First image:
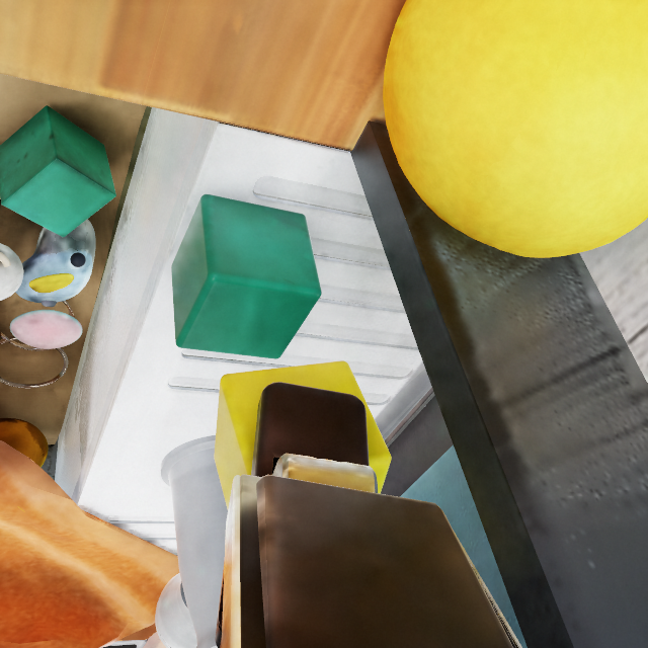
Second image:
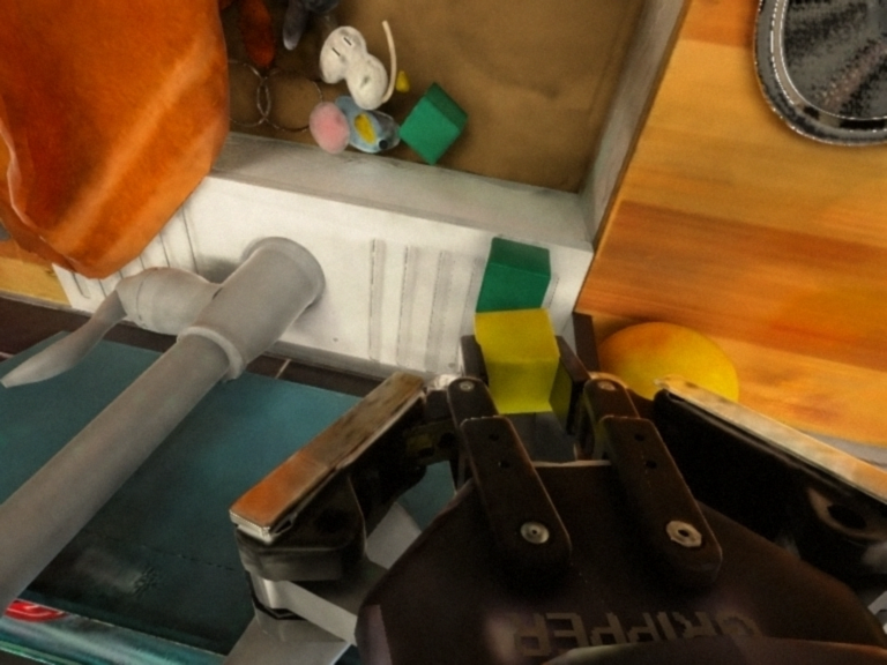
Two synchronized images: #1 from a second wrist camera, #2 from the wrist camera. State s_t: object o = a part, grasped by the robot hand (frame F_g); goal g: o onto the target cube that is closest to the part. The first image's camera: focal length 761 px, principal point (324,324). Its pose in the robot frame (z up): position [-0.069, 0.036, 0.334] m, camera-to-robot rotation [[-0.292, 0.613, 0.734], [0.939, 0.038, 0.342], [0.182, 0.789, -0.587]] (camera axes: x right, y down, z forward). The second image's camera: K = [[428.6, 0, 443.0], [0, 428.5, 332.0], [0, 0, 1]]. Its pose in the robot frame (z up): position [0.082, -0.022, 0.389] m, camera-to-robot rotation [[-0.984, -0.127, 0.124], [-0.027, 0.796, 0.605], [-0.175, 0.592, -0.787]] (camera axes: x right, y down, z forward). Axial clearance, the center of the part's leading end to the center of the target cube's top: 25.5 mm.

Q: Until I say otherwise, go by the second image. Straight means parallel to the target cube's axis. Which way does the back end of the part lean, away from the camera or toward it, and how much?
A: Away from the camera, 5 degrees.

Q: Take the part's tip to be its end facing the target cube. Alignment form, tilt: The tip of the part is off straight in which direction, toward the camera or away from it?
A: The tip is off straight by 5° toward the camera.

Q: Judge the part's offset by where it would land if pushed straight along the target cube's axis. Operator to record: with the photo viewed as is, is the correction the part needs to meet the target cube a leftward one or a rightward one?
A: Leftward

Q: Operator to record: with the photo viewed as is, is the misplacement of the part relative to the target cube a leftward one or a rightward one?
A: Rightward

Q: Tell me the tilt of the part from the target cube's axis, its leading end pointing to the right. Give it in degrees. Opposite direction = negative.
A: -10

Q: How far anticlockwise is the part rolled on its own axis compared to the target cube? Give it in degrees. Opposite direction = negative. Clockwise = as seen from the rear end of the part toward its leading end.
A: +14

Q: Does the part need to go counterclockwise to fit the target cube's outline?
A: No

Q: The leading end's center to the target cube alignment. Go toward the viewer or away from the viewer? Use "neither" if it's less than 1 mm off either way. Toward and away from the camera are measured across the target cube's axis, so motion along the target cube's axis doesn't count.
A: Toward

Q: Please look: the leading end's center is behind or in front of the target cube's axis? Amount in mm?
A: Behind, 3.7 mm

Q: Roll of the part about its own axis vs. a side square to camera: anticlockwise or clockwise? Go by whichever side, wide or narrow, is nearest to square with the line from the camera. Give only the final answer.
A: Clockwise
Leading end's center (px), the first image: (278,407)
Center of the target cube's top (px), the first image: (248,323)
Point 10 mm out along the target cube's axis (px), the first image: (253,355)
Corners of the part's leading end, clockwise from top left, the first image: (219,371), (348,356), (328,439), (211,456)
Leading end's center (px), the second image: (509,336)
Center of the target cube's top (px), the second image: (511,297)
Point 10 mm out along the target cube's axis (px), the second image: (510,308)
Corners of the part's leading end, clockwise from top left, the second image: (473,311), (547,306), (541,359), (475,363)
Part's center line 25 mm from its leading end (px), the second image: (517,380)
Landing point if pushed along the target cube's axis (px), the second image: (512,303)
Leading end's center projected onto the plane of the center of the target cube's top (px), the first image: (263,321)

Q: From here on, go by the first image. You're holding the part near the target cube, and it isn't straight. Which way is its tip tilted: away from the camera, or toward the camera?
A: away

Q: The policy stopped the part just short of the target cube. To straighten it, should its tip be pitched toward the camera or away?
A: Its tip should be pitched toward the camera.
